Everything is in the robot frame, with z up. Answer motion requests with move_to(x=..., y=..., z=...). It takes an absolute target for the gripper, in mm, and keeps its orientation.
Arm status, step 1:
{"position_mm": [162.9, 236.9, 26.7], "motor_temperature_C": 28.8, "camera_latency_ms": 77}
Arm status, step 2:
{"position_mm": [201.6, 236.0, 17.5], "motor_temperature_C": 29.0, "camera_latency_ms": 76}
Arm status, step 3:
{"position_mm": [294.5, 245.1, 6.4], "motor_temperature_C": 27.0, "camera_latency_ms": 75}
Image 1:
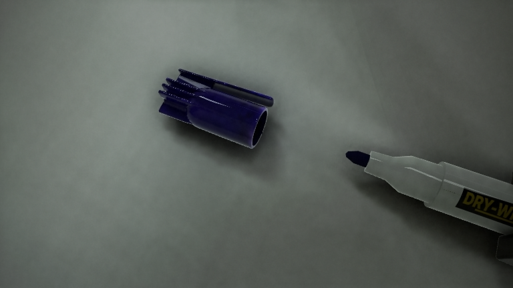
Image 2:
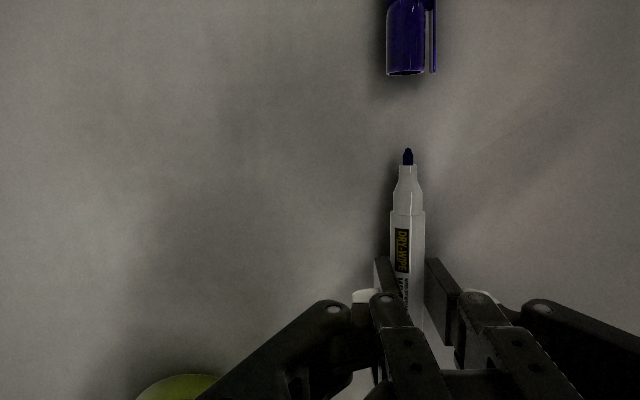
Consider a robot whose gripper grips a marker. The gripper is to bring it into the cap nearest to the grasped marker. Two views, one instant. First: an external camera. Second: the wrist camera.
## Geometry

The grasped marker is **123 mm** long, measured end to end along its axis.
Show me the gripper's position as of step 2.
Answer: [201.6, 236.0, 17.5]
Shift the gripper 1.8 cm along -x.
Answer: move_to(x=276.5, y=245.1, z=6.4)
